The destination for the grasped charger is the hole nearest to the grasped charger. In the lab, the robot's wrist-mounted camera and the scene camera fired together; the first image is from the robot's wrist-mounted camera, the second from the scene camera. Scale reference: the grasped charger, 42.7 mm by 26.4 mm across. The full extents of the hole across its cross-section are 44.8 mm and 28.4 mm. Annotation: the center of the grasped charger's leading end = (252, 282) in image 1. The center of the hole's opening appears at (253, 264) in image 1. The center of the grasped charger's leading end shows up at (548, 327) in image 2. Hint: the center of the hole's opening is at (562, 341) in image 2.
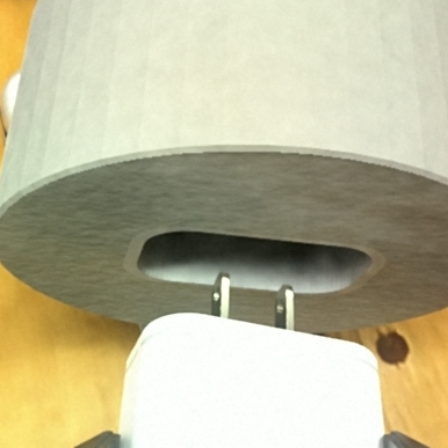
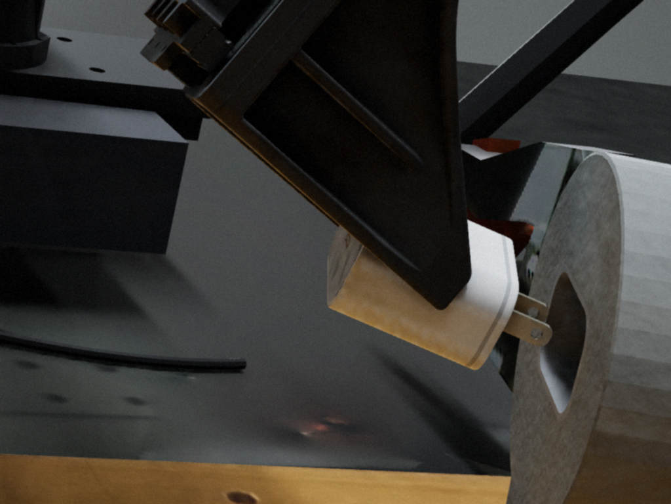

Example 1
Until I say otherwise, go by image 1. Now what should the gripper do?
Tilt the grasped charger's rear end 13° away from the camera, pivoting on its leading end. Twist it 6° counterclockwise, as seen from its rear end. Move the grasped charger 2.9 mm away from the camera. Then slide it straight in.

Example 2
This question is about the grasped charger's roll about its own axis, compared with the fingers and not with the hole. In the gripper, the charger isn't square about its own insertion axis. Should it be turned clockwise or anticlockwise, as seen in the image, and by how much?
anticlockwise, 19°

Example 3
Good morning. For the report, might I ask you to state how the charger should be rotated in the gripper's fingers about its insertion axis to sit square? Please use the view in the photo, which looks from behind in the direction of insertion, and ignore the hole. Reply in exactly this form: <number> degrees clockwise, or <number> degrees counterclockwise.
19 degrees counterclockwise

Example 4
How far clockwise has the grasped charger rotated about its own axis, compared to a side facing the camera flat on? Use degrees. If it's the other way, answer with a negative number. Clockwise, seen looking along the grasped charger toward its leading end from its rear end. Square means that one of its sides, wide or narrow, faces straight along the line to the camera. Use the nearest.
19
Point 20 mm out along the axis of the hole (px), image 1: (251, 371)
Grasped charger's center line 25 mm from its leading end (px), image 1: (251, 413)
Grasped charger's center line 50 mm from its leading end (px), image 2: (377, 253)
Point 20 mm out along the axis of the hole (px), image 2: (489, 328)
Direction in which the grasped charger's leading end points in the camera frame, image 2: [0.90, 0.39, 0.18]
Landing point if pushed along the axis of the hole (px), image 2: (564, 330)
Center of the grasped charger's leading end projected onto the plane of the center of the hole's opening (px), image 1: (253, 259)
